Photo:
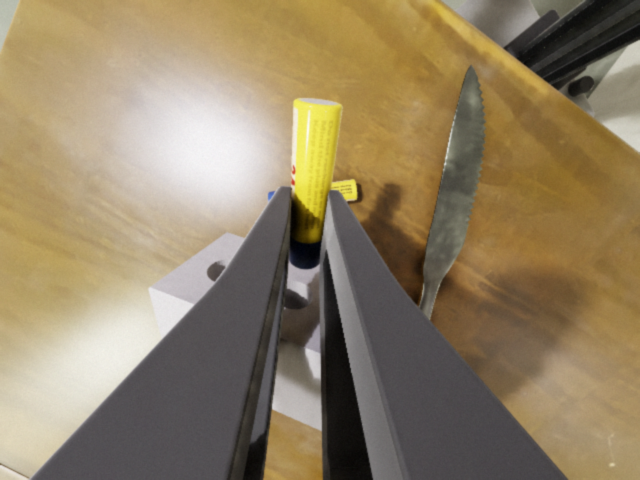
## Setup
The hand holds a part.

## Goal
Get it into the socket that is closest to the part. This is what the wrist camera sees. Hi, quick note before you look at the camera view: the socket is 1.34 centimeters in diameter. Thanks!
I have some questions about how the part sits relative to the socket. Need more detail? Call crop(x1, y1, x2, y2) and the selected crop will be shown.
crop(160, 110, 410, 360)
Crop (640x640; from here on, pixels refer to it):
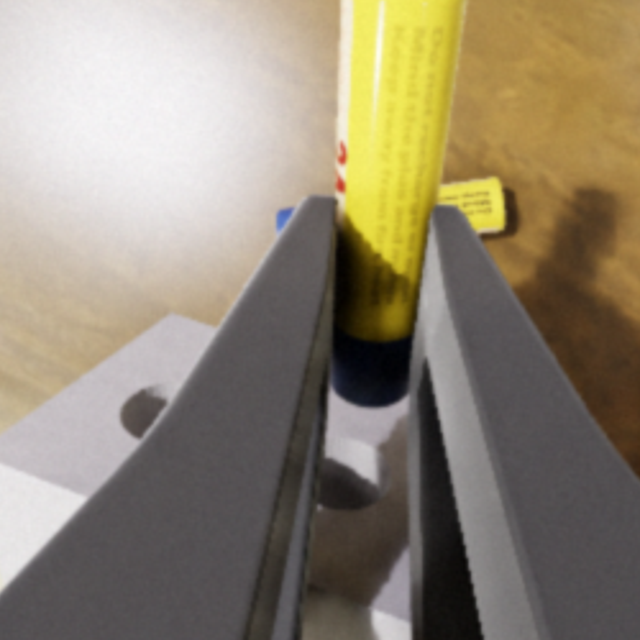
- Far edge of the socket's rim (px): (348, 438)
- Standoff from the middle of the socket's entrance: 14 mm
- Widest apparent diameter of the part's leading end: 83 px
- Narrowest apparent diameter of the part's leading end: 55 px
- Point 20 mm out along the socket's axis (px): (362, 349)

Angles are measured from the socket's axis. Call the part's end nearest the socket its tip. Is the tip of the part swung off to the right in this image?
Yes.

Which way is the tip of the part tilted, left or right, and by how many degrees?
Right, 4 degrees

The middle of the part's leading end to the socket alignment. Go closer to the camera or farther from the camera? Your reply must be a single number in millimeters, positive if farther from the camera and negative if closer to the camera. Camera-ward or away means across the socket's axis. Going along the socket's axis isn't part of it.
0
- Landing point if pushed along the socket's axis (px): (355, 471)

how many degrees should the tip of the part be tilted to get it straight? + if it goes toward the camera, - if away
+5°

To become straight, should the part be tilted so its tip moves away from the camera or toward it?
It should be tilted so its tip moves toward the camera.
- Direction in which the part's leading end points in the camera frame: [-0.10, 0.80, 0.59]
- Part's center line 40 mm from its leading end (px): (401, 33)
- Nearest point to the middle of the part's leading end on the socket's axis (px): (356, 386)
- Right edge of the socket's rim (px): (391, 479)
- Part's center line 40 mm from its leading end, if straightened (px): (433, 32)
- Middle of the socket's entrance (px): (342, 471)
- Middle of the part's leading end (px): (370, 387)
